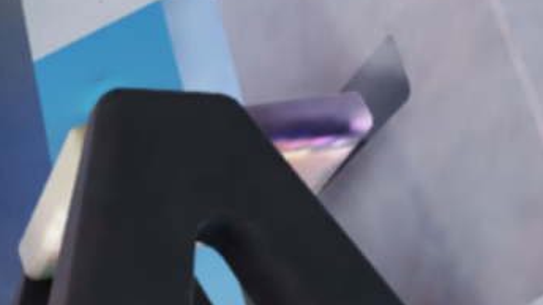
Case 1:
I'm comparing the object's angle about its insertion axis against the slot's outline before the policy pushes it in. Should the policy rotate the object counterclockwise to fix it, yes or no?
No.

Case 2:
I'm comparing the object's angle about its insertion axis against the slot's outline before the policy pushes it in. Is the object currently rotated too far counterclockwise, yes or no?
Yes.

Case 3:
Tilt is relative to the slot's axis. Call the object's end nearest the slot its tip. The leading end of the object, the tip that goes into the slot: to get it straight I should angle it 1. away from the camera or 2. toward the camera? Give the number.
2

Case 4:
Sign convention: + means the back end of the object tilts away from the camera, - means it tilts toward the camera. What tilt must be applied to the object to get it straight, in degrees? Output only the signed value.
+6.5

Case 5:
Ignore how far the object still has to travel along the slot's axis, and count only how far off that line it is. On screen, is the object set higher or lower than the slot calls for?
lower

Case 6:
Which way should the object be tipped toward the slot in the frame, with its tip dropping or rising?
dropping

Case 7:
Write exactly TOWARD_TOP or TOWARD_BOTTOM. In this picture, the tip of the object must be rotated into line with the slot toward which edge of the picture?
TOWARD_BOTTOM

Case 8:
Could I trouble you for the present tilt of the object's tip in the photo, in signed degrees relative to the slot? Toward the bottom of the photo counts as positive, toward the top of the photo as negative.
-4.7°
